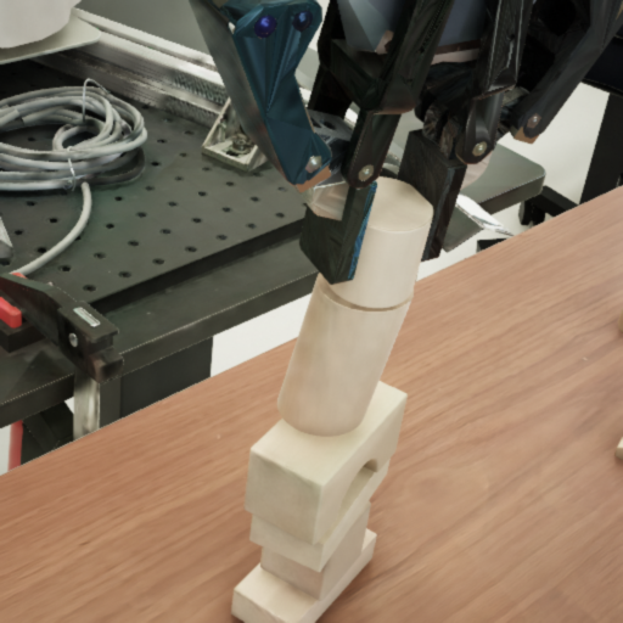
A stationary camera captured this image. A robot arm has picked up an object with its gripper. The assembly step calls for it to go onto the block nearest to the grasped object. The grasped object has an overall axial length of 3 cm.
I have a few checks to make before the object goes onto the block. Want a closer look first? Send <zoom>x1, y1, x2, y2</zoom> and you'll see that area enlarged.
<zoom>270, 190, 480, 400</zoom>
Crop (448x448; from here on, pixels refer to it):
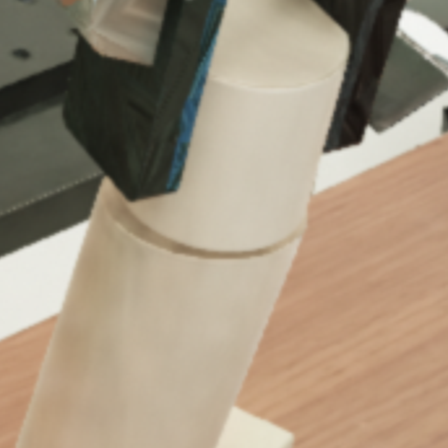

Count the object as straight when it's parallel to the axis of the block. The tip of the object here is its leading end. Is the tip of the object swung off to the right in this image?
No.

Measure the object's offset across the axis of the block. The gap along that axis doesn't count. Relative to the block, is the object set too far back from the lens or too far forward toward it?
Too far forward toward the lens, 2 mm.

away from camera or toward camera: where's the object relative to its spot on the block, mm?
toward camera, 2 mm

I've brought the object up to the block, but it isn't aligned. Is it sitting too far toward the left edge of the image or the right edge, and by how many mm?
The right edge, 1 mm

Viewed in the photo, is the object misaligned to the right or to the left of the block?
Right

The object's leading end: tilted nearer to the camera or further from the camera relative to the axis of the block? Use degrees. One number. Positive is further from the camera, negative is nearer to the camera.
+5

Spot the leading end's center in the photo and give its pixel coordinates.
(211, 191)

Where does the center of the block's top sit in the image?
(204, 199)

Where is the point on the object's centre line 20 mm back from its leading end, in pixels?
(237, 83)

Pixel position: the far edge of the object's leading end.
(221, 134)

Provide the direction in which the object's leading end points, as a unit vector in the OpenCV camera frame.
[-0.15, 0.76, 0.64]

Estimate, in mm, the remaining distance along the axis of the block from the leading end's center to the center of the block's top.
3 mm

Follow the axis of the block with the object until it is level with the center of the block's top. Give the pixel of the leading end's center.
(208, 206)

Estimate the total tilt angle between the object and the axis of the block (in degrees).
6
